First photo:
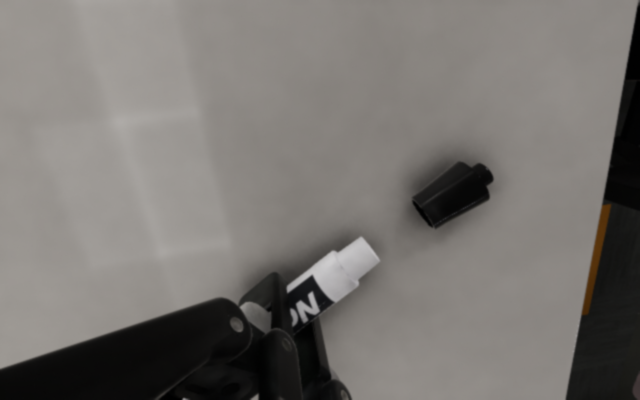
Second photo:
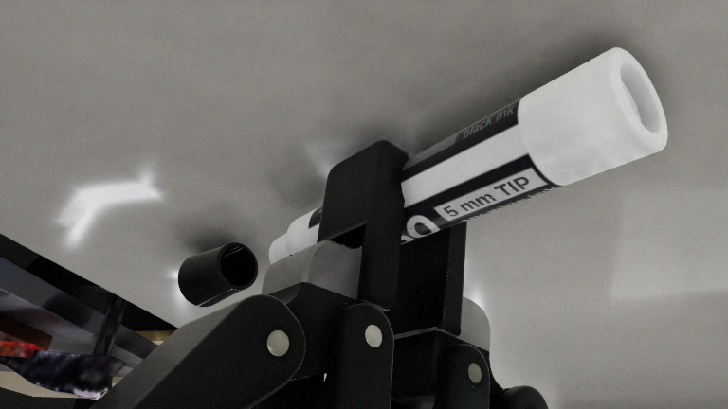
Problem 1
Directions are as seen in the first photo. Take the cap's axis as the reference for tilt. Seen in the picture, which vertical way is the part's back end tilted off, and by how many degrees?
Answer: Down, 4°
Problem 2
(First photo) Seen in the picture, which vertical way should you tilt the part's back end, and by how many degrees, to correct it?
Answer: Up, 4°
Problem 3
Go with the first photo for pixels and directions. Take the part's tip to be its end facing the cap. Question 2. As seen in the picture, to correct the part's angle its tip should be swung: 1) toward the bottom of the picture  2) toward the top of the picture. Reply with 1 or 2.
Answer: 1
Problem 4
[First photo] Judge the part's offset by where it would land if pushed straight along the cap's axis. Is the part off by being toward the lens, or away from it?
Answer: Toward the lens, 3 mm.
